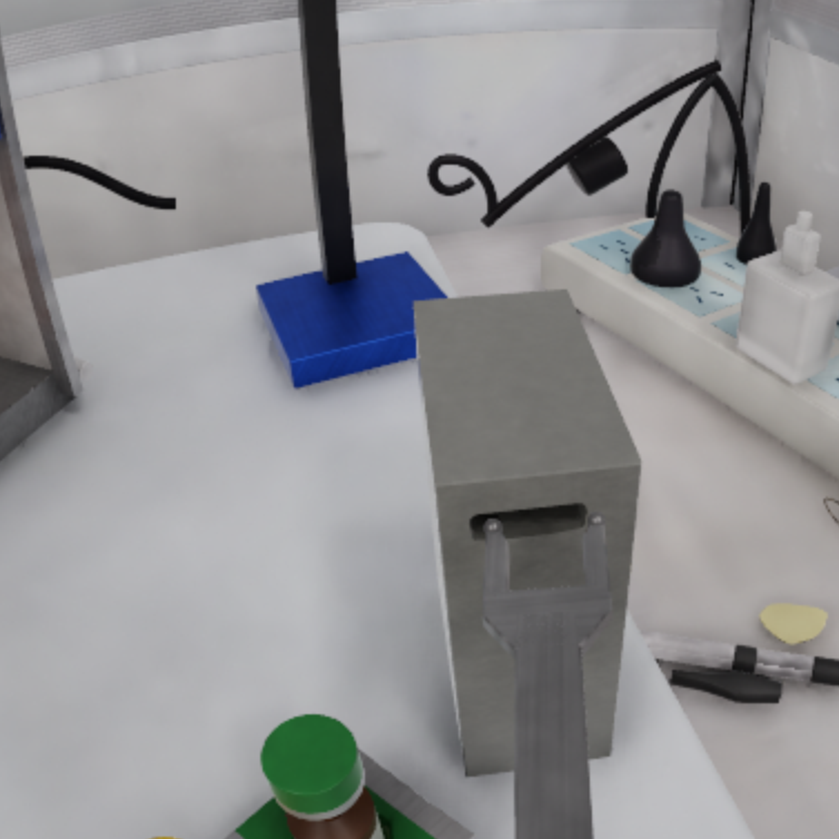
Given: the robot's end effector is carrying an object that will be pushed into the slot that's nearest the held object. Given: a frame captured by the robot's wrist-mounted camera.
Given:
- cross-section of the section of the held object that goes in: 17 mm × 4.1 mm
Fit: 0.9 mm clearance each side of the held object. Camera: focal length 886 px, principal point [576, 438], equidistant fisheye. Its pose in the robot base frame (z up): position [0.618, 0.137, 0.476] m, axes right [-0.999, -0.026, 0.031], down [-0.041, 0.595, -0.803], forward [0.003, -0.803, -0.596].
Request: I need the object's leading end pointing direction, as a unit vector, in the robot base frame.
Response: [0.07, -1.00, 0.00]
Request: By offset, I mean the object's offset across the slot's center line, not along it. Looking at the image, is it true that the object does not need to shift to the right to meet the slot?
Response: Yes
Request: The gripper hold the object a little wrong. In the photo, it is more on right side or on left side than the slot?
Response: Right side
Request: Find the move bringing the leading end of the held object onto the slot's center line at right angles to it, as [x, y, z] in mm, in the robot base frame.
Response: [0.4, 0.1, -10.7]
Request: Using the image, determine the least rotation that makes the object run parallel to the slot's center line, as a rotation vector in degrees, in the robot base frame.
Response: [0, 0, 9]
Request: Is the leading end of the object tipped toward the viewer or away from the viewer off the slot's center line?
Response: away
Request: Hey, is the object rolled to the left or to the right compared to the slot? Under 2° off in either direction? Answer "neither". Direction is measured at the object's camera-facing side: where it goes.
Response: left
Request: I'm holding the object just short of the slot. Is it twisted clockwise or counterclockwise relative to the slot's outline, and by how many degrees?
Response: Counterclockwise, 5 degrees.
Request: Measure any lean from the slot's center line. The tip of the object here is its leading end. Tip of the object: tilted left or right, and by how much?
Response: Right by 9°
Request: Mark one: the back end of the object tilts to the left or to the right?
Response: left
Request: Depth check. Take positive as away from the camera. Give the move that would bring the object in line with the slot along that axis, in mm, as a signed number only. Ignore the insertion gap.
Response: +10.4
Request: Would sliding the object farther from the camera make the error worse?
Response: No
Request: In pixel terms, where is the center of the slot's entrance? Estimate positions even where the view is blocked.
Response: [528, 522]
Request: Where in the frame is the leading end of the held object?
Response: [544, 519]
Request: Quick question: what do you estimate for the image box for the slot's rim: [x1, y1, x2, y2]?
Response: [469, 503, 587, 539]
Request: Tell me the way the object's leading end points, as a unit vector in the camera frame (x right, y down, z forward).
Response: [-0.04, -0.60, 0.80]
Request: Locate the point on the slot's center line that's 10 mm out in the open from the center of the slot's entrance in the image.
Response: [539, 567]
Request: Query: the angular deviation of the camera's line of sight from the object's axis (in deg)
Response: 42°
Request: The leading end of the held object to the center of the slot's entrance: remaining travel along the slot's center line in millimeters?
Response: 11.4 mm
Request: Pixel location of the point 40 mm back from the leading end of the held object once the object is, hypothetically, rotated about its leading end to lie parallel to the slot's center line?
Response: [610, 757]
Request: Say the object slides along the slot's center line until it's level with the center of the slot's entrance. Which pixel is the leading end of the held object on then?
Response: [531, 469]
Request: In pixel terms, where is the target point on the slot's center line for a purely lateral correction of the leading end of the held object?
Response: [541, 573]
